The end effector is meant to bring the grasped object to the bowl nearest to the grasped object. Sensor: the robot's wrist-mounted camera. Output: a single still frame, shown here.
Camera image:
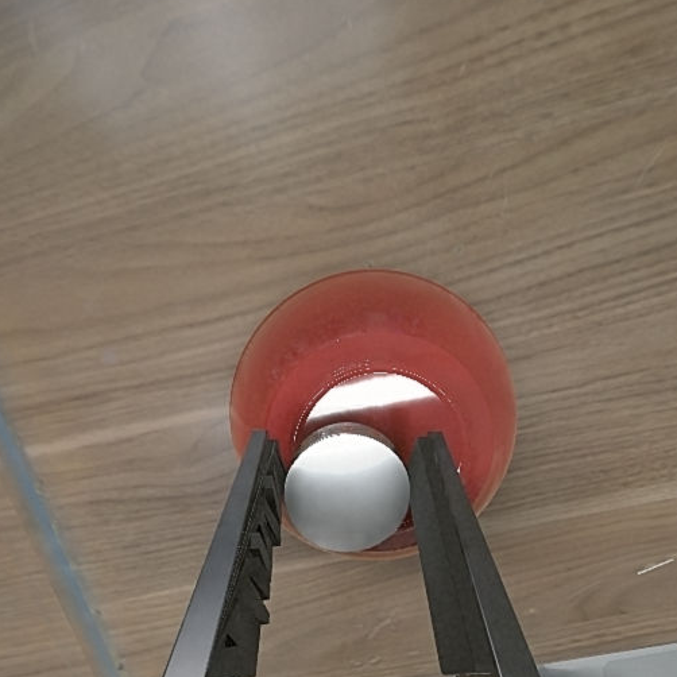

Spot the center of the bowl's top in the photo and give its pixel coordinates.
(378, 453)

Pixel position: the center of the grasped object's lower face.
(346, 478)

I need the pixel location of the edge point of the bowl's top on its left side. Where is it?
(298, 458)

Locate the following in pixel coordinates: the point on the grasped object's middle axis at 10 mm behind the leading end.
(347, 491)

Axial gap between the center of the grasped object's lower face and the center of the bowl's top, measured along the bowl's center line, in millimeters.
11.4 mm

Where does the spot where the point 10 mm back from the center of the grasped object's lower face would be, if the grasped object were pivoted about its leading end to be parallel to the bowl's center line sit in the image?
(345, 491)

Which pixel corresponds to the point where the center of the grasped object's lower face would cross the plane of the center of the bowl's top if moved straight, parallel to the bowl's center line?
(347, 466)

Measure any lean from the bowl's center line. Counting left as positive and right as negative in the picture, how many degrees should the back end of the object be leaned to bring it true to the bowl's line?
4°

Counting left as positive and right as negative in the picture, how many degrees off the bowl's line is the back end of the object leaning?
-4°

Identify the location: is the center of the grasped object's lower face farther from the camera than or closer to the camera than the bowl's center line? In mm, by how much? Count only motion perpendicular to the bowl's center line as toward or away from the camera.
Farther, 4.3 mm

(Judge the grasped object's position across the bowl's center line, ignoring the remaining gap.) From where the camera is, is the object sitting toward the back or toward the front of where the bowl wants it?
back
